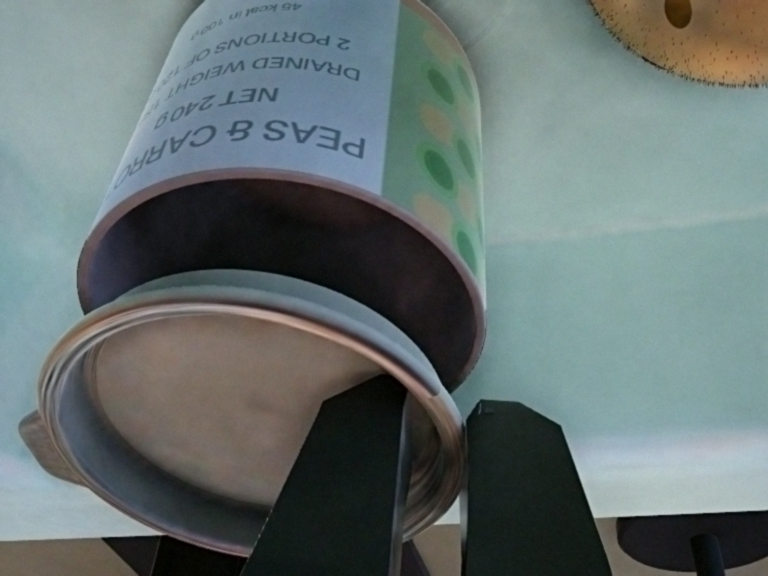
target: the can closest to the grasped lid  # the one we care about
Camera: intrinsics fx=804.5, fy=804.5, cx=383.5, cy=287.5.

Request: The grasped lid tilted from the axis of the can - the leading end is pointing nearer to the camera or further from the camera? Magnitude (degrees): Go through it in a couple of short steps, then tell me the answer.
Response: If it were straight, the grasped lid would be seen about 57° from end-on
It's seen about 53° from end-on
Its tail end leans 57 - 53 = 4° nearer to the camera, so its leading end points further from the camera
Final answer: further, 4 degrees

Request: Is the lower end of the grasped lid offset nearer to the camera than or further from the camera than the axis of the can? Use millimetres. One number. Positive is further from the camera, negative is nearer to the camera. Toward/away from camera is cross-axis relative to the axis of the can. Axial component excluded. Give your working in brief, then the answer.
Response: Leading end at (264, 405), can at (282, 327)
Gap along the axis ≈ 7.2 mm
Pushed straight in, it lands at (271, 369)
Its miss has a component of 43.0 px further from the camera
Scale that way ≈ 3.75 px/mm
Offset = 43.0 / 3.75 = 11.5 mm
Final answer: 11.5

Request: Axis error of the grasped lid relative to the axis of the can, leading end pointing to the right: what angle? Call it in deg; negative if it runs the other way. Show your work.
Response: Leading end at (264, 405)
10 mm back along its center line: (251, 457)
If it were straight, that would be at (253, 460)
The difference has a component of 3.4 px to the left
At about 6.68 px/mm, that's 3.4 / 6.68 = 0.5 mm
Its tail end leans asin(0.5 / 10) = 3° that way, so its leading end points to the right
Final answer: 3

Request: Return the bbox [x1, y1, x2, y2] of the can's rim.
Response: [87, 180, 473, 430]

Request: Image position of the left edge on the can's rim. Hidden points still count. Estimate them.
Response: (86, 291)

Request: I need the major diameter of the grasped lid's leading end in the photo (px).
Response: 373 px

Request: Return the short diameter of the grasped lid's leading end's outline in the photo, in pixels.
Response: 229 px

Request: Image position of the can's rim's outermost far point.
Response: (263, 427)

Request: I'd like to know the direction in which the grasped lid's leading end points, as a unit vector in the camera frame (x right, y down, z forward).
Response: [0.09, -0.67, 0.73]

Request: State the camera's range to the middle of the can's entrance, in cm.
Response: 12.6 cm
